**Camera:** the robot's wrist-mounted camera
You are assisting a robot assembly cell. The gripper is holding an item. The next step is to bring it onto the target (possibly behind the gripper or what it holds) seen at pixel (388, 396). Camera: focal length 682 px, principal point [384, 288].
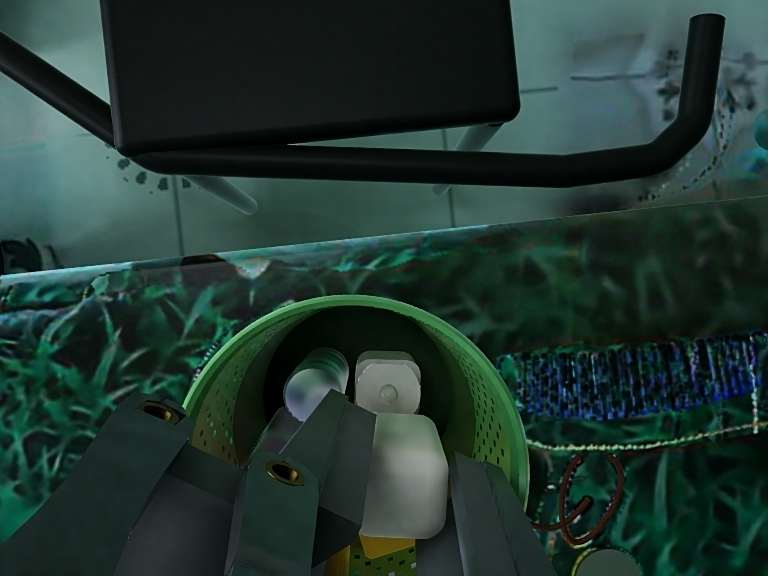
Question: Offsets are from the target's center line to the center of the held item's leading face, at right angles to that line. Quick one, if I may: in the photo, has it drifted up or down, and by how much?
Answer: Down, 9.4 mm

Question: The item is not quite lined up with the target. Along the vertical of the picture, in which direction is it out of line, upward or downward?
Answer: Downward

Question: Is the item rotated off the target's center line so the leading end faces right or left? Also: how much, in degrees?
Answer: 1° right

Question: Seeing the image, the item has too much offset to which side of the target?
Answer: The right

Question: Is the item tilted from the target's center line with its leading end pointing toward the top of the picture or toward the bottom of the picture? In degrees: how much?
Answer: 2° up

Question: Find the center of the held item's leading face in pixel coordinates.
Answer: [395, 450]

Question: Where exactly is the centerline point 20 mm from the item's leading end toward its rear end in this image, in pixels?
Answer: [396, 474]

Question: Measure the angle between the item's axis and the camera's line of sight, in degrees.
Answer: 16

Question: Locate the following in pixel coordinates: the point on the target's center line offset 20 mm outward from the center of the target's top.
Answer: [390, 407]

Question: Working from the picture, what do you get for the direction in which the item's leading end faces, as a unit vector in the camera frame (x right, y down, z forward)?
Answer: [0.00, -0.04, 1.00]

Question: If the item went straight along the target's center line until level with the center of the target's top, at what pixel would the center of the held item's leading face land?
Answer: [391, 426]
